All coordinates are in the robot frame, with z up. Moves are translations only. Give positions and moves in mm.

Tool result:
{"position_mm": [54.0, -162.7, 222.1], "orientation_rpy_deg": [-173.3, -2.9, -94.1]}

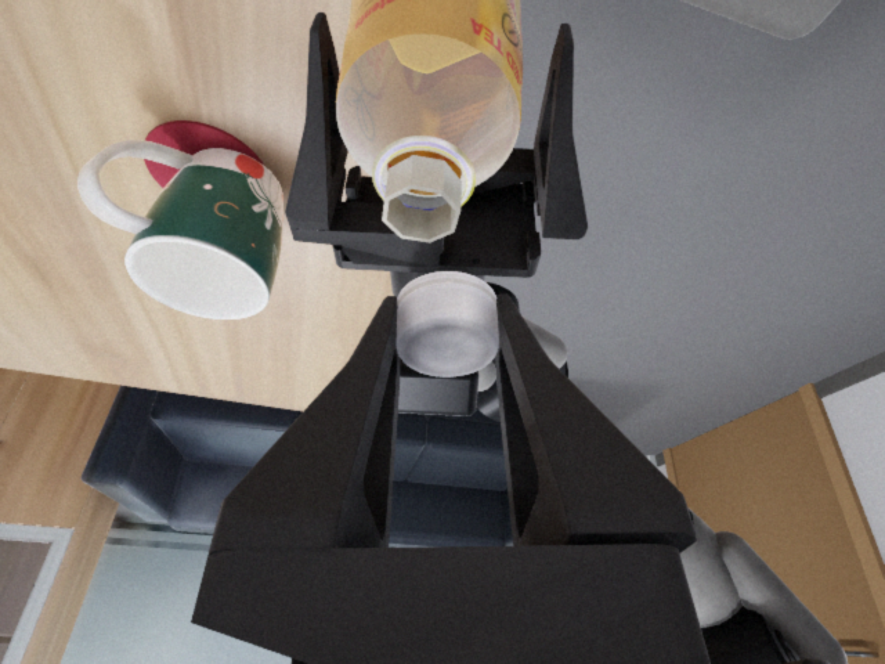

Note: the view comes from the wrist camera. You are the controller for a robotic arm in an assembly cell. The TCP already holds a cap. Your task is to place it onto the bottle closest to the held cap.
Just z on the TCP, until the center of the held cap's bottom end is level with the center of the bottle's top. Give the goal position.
[54.0, -162.7, 198.8]
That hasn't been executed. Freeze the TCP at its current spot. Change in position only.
[0.0, 0.0, 0.0]
